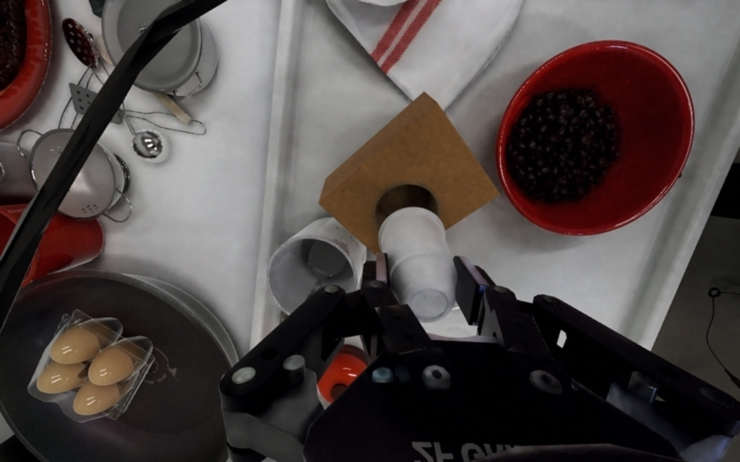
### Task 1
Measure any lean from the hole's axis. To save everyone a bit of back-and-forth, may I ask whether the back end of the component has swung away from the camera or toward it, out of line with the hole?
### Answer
Toward

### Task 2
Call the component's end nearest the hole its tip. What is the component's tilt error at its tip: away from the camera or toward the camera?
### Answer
The tip is off by 7° away from the camera.

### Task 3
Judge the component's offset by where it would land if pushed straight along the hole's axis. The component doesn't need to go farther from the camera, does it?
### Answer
No, it doesn't.

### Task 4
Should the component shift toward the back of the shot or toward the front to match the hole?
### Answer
Toward the front
